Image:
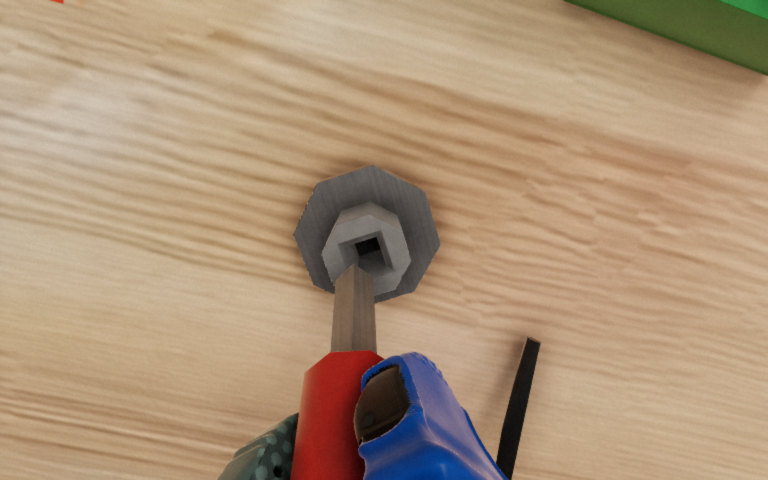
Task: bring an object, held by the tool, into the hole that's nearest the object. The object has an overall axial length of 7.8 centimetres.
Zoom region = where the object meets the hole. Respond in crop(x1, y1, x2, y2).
crop(290, 200, 440, 350)
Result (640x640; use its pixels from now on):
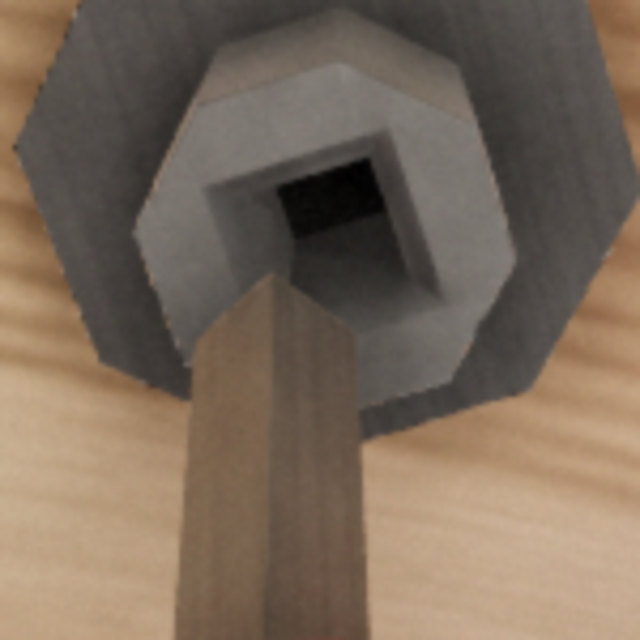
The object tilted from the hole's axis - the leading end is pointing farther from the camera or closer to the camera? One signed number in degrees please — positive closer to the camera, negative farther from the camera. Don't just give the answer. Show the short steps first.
If it were straight, the object would be seen about 20° from end-on
It's seen about 39° from end-on
Its back end leans 39 - 20 = 19° farther from the camera, so its leading end points closer to the camera
=> 19
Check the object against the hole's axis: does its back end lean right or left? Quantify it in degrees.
Right, 4°
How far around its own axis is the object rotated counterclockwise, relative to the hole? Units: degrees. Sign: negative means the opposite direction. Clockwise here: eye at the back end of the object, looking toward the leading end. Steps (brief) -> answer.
Across its leading end, its midline runs from (234, 293) to (316, 349)
Matched to the hole, that would run from (257, 280) to (294, 361)
So it's rolled about 29° counterclockwise
=> 29
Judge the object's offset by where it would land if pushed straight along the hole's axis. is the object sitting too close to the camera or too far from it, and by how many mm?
too far from the camera, 3.8 mm
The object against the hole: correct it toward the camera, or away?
toward the camera
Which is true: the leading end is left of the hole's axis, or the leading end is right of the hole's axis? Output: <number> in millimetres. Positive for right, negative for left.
-2.7
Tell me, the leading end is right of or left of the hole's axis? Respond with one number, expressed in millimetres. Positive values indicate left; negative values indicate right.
2.7
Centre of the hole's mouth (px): (325, 247)
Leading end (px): (276, 321)
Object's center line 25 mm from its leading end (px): (272, 618)
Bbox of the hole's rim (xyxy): [211, 138, 437, 353]
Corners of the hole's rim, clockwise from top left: (211, 192), (382, 138), (437, 300), (270, 353)
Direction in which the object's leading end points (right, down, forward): [-0.05, -0.56, 0.83]
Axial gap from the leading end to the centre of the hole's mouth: 5.0 mm
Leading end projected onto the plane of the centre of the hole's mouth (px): (279, 296)
